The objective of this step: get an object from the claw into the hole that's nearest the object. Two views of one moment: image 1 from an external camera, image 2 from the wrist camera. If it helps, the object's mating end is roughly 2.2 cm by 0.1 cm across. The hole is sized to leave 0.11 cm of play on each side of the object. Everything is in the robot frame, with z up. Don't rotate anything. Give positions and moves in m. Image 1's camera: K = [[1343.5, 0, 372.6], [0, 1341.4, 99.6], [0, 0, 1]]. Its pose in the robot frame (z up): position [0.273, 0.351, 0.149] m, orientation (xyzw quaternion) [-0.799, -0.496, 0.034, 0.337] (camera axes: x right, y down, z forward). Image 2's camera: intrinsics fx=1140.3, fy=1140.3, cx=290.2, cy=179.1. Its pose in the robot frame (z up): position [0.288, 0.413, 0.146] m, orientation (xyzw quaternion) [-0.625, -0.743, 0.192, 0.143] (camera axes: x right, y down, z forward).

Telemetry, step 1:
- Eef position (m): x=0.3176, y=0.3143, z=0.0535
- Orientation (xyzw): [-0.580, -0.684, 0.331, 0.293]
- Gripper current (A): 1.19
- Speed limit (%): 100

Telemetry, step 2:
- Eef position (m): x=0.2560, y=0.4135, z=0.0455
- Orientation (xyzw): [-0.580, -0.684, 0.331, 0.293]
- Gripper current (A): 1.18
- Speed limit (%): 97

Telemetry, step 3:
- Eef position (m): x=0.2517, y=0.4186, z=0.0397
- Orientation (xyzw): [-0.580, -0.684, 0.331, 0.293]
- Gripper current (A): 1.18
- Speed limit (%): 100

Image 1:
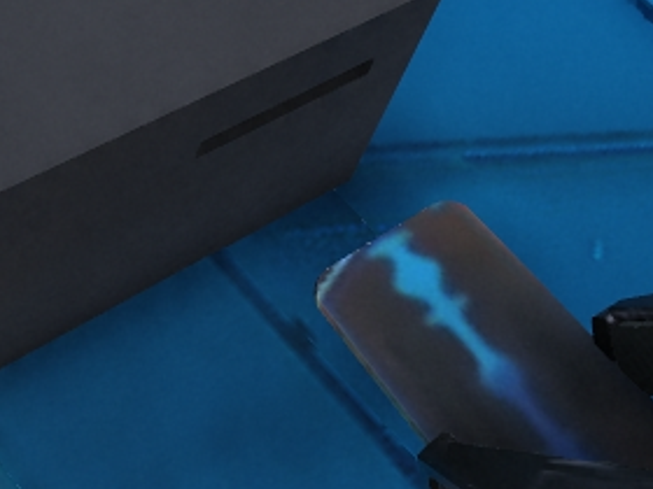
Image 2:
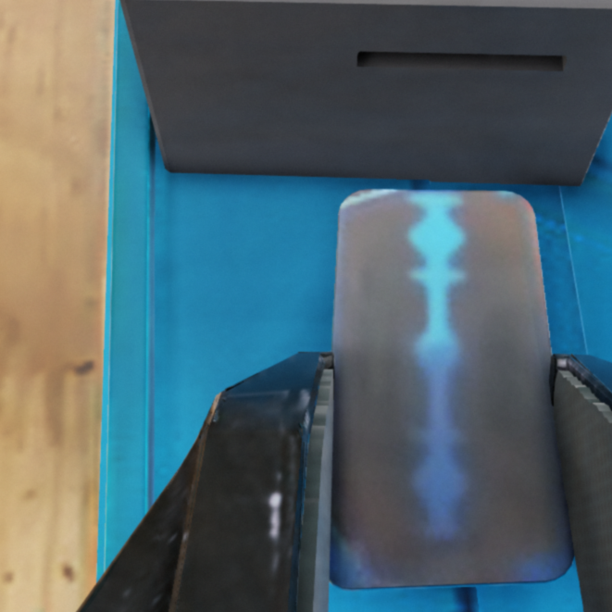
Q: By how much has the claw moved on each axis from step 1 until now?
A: x=-0.0659, y=0.1043, z=-0.0138
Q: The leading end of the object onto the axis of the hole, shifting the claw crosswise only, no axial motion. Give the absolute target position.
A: x=0.2513, y=0.4220, z=0.0362
